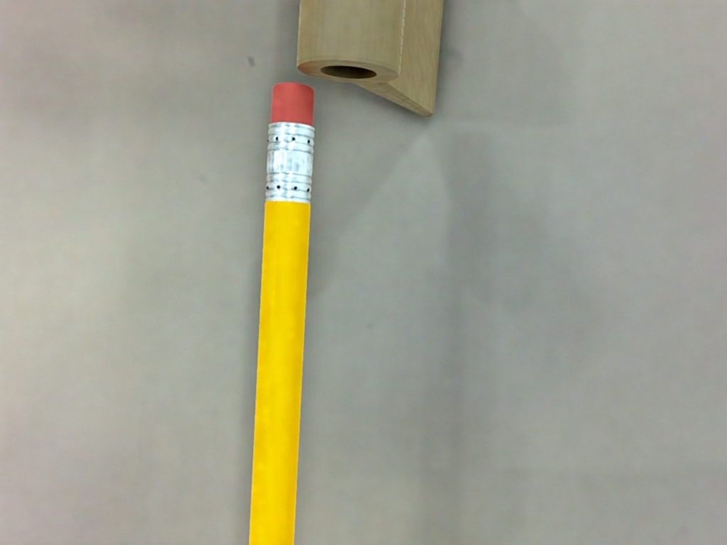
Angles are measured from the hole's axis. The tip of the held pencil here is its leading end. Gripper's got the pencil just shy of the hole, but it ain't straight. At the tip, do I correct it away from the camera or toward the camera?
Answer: Toward

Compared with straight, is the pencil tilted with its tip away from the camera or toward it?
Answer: It's tilted with its tip away from the camera.

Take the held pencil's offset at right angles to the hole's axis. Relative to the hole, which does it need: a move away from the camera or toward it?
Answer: toward

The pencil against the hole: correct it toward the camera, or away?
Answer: toward the camera

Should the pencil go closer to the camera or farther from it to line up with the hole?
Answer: Closer

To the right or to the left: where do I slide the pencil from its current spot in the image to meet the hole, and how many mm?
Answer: To the right, 8 mm
